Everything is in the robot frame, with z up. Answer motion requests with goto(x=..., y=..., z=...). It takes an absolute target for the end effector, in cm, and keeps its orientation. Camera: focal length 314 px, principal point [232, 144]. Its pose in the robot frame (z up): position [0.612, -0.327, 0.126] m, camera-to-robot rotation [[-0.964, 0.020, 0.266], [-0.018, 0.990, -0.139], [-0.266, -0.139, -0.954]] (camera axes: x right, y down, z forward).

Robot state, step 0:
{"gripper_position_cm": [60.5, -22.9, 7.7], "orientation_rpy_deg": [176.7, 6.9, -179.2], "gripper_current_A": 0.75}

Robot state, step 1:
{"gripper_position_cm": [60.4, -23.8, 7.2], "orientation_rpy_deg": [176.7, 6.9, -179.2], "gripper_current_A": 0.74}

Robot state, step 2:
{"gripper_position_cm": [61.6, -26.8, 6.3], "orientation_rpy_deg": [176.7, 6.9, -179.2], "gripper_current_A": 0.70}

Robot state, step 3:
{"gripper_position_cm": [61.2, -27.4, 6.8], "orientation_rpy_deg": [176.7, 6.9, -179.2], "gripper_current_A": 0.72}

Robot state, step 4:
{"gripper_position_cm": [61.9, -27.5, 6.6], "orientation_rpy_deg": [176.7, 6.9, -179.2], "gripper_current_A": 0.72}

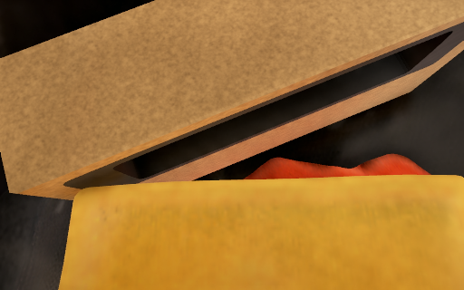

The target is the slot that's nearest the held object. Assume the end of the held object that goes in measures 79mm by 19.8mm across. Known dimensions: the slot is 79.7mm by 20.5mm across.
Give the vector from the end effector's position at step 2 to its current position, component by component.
[0.3, -0.7, 0.3]
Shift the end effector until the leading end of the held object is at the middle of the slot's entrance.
goto(x=61.5, y=-29.3, z=6.2)
